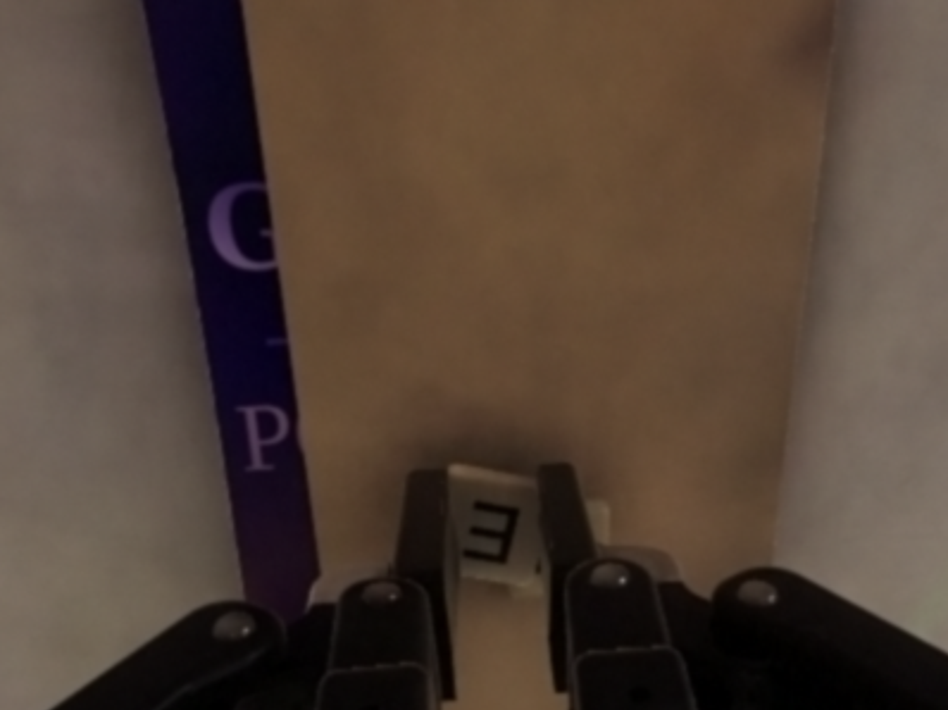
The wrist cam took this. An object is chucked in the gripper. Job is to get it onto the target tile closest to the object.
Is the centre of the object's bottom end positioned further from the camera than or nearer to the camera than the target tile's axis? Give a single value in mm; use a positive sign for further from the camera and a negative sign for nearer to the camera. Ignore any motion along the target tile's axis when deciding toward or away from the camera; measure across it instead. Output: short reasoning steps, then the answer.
Leading end at (490, 520), target tile at (559, 555)
Gap along the axis ≈ 5.0 mm
Pushed straight on, it lands at (488, 506)
Its miss has a component of 61.3 px nearer to the camera
Scale that way ≈ 4.57 px/mm
Offset = 61.3 / 4.57 = 13.4 mm
So: -13.4
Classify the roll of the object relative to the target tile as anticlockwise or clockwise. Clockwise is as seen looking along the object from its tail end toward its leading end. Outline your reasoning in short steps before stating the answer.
Across its leading end, its midline runs from (436, 510) to (542, 529)
Matched to the target tile, that would run from (435, 522) to (543, 517)
So it's rolled about 15° clockwise
So: Clockwise
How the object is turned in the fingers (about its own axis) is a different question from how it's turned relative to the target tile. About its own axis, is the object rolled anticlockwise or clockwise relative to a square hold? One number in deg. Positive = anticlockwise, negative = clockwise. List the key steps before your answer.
Across its leading end, its midline runs from (436, 510) to (542, 529)
Square in the fingers, that would run from (436, 523) to (543, 516)
So it's rolled about 16° clockwise
So: -16
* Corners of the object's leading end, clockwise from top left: (447, 460), (554, 481), (530, 576), (426, 557)
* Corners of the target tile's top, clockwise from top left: (507, 514), (611, 507), (609, 593), (510, 601)
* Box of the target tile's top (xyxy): [507, 507, 611, 601]
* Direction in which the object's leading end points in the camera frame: [-0.06, -0.38, 0.92]
